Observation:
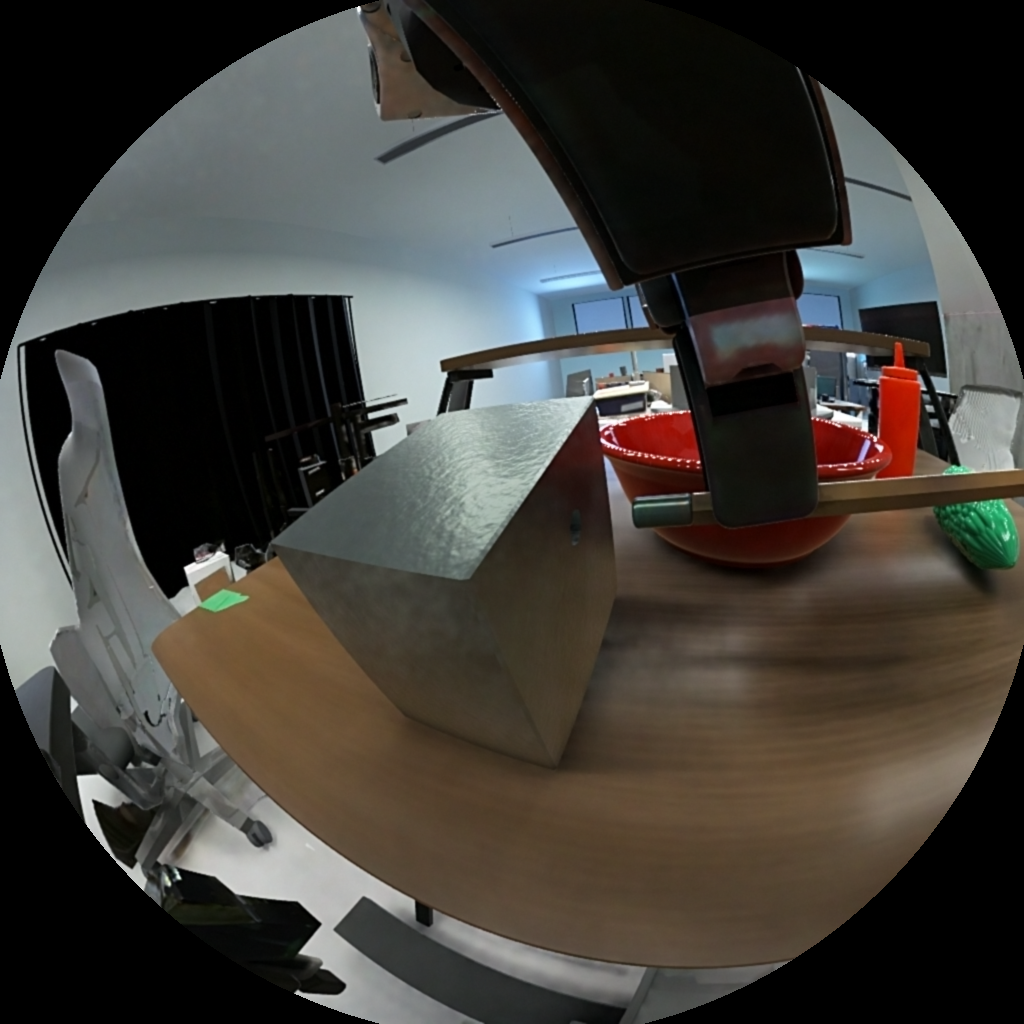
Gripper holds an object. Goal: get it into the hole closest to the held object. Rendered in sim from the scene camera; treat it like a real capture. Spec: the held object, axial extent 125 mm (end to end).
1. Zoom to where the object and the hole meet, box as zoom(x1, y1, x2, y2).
zoom(550, 410, 760, 620)
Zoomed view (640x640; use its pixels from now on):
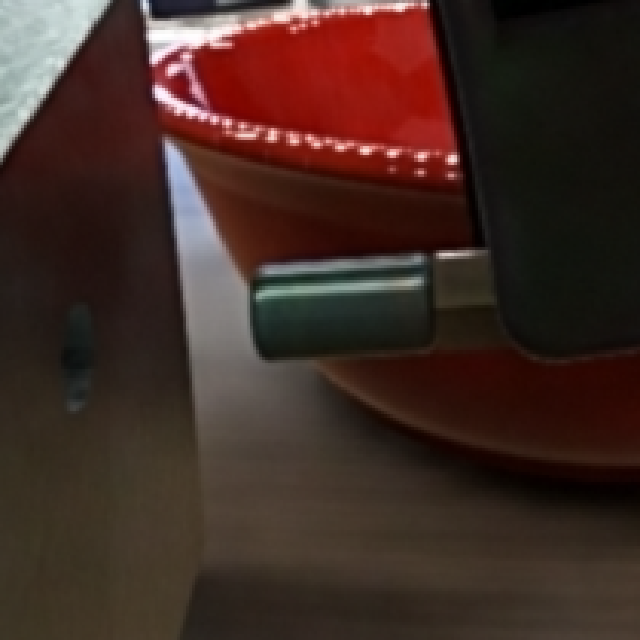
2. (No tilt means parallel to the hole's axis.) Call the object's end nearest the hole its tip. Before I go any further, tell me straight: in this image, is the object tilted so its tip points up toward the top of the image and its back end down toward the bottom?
No
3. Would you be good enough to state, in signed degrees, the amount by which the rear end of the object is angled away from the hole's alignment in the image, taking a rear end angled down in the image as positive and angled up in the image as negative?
-5°
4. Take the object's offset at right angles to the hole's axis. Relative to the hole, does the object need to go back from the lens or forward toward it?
Forward toward the lens, 6.5 mm.
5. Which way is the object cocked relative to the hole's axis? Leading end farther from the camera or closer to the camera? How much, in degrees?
3° farther
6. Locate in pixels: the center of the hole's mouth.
(78, 356)
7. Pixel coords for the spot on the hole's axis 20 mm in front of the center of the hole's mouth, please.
(371, 368)
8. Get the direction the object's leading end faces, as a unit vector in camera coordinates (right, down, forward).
[-0.87, 0.07, 0.49]
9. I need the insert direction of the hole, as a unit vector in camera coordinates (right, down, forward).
[-0.89, -0.03, 0.46]
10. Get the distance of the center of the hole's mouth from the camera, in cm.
7.7 cm
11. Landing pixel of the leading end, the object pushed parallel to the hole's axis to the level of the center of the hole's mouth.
(106, 310)
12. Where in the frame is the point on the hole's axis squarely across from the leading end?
(240, 363)
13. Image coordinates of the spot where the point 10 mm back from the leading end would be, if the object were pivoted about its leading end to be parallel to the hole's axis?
(394, 319)
